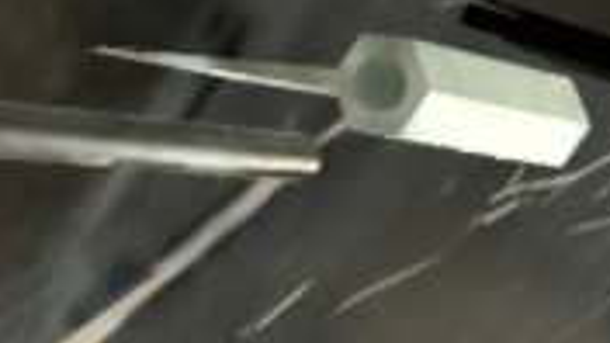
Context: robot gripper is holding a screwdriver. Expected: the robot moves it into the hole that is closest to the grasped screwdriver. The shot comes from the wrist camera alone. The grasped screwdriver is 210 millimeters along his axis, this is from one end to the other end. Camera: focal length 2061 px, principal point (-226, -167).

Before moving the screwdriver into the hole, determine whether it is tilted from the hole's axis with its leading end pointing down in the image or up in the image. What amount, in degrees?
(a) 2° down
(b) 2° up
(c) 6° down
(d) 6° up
b
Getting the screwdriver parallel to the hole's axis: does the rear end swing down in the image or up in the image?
Up
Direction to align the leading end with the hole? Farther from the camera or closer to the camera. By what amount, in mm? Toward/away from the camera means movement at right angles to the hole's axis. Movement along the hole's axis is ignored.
1 mm closer
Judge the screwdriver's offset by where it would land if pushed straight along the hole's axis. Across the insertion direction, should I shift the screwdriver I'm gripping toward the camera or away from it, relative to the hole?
I should shift it toward the camera.
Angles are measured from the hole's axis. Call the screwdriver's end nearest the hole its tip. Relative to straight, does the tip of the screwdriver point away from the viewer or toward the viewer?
away
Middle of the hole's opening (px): (379, 84)
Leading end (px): (302, 157)
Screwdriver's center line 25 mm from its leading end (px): (179, 146)
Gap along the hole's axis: 11 mm
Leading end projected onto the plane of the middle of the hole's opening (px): (355, 166)
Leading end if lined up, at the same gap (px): (327, 73)
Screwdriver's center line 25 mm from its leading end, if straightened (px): (171, 136)
